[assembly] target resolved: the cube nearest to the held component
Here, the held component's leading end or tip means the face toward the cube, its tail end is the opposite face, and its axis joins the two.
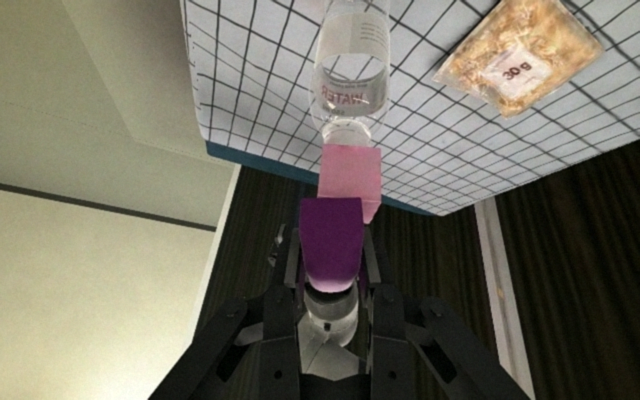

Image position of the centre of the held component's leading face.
[331, 222]
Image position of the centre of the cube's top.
[346, 212]
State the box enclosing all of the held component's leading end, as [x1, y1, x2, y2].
[300, 196, 362, 239]
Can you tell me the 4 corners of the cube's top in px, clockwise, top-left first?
[316, 196], [381, 202], [370, 224], [317, 219]
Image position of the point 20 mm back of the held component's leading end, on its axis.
[331, 254]
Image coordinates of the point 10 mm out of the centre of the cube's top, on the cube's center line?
[344, 228]
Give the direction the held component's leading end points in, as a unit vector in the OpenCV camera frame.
[0.00, -0.88, 0.48]
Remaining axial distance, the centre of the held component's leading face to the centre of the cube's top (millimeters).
4.2 mm
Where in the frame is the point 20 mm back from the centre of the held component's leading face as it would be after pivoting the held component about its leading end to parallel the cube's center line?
[327, 254]
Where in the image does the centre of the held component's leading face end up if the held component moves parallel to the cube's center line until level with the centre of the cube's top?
[331, 215]
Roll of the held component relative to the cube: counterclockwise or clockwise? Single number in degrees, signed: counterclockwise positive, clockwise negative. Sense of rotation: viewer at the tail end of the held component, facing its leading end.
1
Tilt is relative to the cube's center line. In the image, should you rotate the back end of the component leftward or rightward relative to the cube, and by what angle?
Leftward, 7°
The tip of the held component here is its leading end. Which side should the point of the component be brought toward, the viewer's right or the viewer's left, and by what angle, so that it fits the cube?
The viewer's right, 7°
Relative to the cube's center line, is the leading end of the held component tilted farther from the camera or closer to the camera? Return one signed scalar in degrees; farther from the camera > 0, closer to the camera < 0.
4
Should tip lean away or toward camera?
toward
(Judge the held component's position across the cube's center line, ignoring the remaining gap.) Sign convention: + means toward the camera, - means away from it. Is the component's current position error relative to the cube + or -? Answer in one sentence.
The error is -.
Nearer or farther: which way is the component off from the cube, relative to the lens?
Farther
